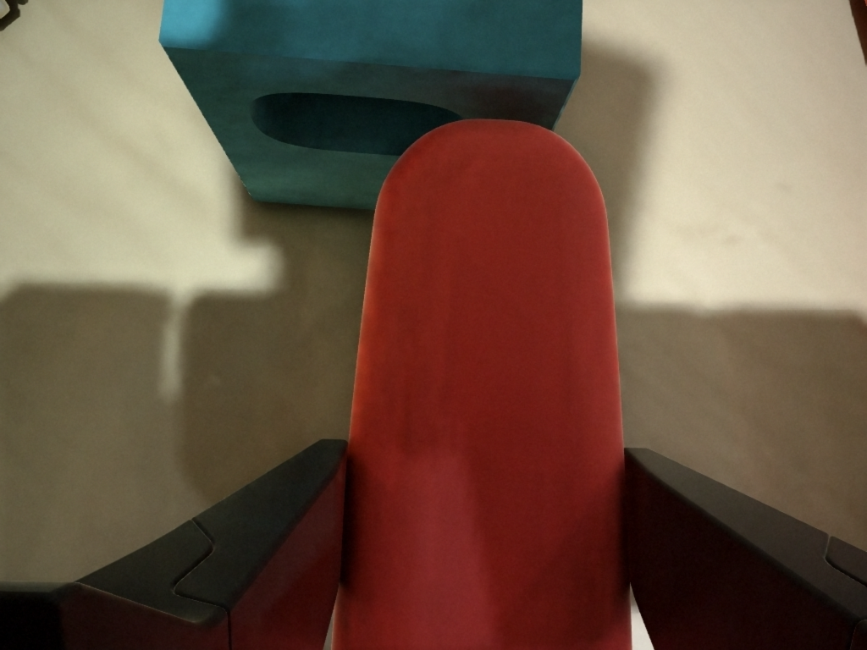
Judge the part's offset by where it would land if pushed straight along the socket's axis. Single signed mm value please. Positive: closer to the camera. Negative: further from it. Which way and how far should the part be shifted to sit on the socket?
-10.6
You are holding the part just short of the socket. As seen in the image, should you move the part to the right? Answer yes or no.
No
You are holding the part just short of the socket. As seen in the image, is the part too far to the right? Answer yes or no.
Yes
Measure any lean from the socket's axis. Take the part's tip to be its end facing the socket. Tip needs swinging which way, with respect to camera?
Away from the camera.
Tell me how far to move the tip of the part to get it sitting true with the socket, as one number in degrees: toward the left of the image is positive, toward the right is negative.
-2°
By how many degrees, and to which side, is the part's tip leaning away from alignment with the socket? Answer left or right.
2 degrees, left
